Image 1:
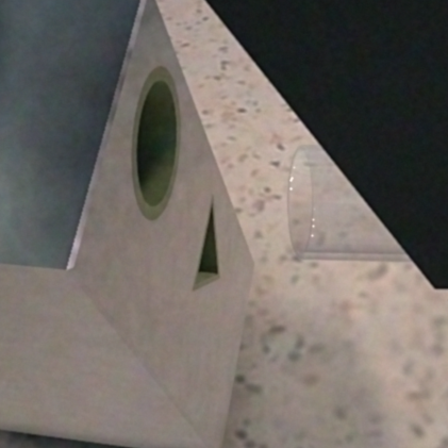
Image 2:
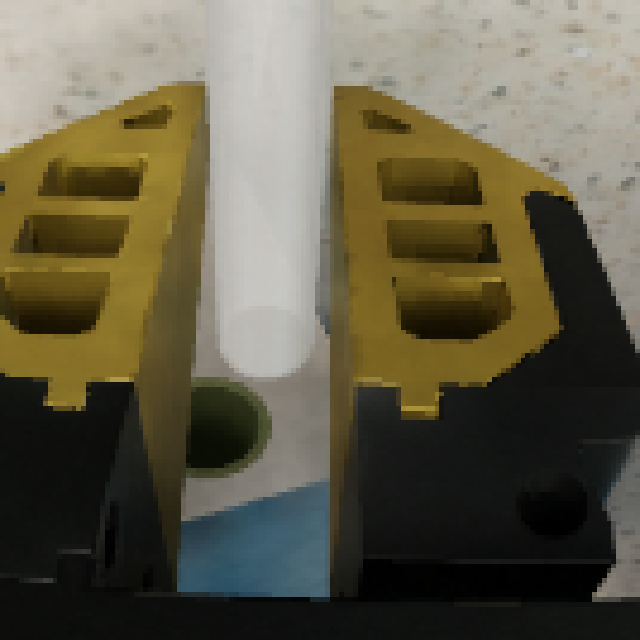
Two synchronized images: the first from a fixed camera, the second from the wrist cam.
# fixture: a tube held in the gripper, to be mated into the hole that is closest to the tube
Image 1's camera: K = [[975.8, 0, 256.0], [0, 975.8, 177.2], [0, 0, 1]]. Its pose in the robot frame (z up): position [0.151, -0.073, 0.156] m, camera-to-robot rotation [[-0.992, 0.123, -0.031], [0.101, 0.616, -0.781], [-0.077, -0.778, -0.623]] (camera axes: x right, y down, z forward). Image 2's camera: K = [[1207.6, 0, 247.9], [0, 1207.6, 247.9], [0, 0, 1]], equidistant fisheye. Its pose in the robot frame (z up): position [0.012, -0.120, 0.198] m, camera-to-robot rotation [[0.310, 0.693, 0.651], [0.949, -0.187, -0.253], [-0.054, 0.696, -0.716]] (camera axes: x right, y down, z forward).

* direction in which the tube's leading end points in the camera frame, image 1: [-0.96, 0.00, 0.27]

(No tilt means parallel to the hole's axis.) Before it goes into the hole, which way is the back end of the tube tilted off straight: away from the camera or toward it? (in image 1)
The back end is tilted 3.6° toward the camera.

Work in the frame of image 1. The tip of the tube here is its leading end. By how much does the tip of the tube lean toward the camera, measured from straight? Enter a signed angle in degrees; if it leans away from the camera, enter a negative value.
-3.6°

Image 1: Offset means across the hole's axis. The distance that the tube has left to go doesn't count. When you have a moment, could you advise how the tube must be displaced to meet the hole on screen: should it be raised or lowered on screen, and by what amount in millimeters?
Raised, 6.3 mm
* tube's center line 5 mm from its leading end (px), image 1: (339, 202)
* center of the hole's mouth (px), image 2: (207, 426)
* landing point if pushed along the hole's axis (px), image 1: (137, 189)
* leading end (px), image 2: (265, 340)
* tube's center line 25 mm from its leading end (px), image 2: (266, 232)
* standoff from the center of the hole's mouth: 21.6 mm

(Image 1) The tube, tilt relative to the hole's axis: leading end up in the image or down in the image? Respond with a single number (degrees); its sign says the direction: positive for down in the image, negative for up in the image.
4.0
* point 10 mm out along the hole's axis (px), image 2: (205, 388)
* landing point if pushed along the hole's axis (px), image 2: (264, 426)
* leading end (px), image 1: (300, 202)
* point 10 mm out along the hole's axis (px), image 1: (228, 148)
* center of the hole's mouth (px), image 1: (157, 143)

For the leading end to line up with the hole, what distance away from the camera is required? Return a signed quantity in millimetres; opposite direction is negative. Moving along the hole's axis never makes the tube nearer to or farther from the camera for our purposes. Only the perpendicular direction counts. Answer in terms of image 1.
7.0

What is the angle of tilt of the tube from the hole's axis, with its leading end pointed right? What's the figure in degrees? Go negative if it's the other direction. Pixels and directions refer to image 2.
0.2
